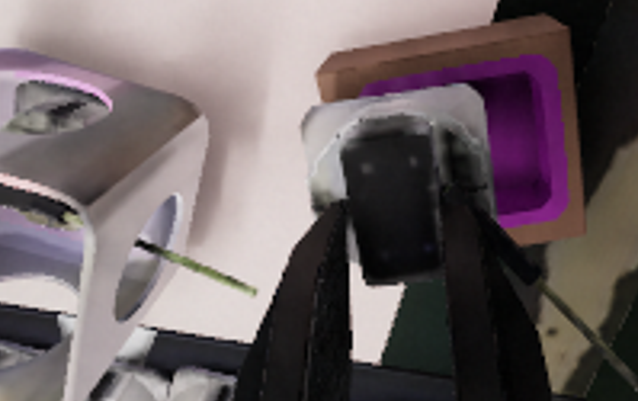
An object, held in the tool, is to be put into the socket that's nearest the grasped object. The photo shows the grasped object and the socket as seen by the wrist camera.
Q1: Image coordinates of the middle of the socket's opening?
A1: x=466, y=154

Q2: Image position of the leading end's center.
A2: x=402, y=174

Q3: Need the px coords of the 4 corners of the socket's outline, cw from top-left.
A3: x=371, y=97, x=539, y=68, x=554, y=207, x=401, y=232

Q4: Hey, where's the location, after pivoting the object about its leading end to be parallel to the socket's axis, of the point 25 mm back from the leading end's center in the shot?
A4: x=398, y=222

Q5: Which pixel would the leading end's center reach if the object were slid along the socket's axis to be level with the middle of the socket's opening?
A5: x=403, y=149

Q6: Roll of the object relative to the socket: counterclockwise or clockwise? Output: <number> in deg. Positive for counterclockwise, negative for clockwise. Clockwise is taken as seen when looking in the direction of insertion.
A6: -2

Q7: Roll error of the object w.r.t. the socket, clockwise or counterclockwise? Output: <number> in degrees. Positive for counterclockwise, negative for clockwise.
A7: -2

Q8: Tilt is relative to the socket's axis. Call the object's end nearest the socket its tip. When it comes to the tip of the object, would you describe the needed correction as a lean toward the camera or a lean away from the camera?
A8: Toward

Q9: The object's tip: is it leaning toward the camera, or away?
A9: away

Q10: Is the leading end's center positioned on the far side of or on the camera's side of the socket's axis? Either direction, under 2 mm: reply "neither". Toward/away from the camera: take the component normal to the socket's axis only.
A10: Camera's side

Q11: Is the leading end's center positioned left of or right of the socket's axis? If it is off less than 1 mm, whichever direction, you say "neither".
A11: Left

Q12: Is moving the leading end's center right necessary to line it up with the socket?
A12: Yes
